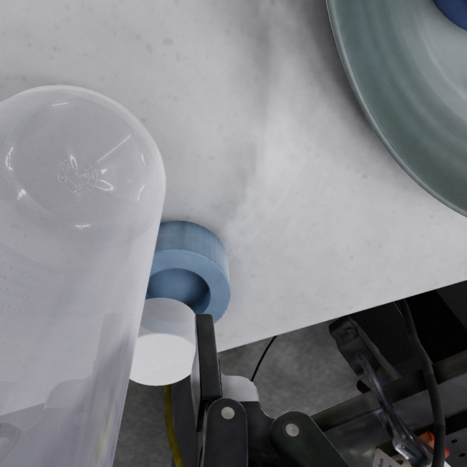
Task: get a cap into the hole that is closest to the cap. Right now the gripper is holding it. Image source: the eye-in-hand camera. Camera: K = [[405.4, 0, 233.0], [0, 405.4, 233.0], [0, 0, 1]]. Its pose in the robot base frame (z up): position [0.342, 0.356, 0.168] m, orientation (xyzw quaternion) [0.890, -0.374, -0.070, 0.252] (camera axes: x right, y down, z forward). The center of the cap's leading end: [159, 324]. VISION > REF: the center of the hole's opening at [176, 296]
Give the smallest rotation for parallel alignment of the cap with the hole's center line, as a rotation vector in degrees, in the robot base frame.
[-6, 1, 0]

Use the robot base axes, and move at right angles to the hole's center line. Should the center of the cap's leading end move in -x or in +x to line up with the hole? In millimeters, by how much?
+x, 2.9 mm

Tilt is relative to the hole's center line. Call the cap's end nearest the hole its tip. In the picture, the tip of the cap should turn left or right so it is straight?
right

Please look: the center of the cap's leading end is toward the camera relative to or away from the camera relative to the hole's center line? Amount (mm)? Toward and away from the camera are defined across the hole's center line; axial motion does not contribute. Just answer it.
Toward, 0.3 mm

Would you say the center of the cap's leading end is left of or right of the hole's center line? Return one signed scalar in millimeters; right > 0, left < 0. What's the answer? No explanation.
-5.3

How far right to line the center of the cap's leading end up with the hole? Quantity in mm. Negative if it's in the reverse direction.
5.3

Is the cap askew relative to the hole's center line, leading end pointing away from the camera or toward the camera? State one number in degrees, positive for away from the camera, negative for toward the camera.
-4

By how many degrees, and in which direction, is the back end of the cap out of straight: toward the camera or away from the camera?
4°, away from the camera

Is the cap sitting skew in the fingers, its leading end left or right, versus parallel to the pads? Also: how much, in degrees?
0°

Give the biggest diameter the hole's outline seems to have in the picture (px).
70 px

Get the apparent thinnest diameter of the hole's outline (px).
54 px

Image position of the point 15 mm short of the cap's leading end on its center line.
[158, 355]

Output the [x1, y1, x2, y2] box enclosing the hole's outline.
[140, 268, 210, 322]

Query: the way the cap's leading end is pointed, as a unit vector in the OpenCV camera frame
[-0.12, -0.57, 0.82]

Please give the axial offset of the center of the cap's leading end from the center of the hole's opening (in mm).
18.9 mm

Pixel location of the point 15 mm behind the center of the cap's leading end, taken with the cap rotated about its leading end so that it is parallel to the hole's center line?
[156, 353]

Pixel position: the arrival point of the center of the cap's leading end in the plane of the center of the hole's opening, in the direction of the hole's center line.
[163, 294]

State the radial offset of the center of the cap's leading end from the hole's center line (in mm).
5.3 mm

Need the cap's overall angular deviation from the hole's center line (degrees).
6°
